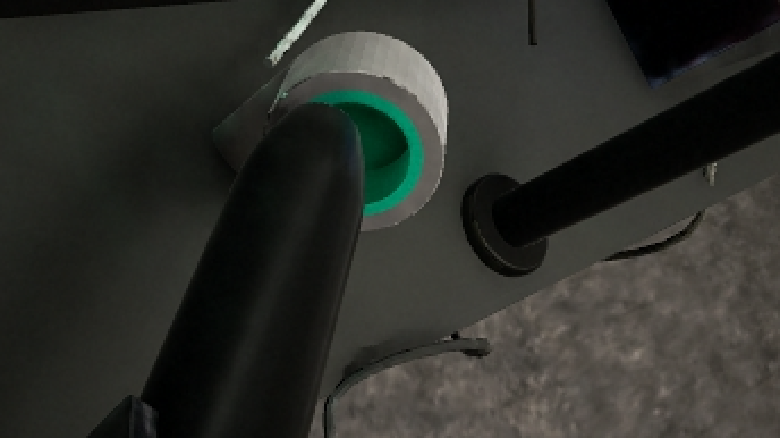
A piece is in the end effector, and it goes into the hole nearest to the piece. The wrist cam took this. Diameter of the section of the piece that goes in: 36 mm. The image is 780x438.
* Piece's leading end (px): (321, 132)
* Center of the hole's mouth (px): (351, 155)
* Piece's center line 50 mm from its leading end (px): (285, 240)
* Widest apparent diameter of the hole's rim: 117 px
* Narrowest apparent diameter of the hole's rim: 101 px
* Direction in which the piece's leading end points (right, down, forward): [0.20, -0.66, 0.73]
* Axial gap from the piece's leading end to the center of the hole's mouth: 0.40 cm
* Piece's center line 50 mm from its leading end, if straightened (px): (293, 217)
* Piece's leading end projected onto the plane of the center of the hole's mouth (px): (323, 126)
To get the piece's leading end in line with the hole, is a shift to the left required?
No
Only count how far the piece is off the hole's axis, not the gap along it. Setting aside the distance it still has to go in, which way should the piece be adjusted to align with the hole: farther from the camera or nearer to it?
Farther
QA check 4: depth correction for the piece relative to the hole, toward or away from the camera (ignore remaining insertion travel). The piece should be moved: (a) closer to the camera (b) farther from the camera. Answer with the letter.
b
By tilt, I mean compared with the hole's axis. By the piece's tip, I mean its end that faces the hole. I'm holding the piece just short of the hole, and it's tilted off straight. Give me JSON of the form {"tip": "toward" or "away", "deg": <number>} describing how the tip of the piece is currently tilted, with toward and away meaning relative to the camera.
{"tip": "toward", "deg": 10}
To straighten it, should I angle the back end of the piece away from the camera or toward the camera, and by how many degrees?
Toward the camera, 10 degrees
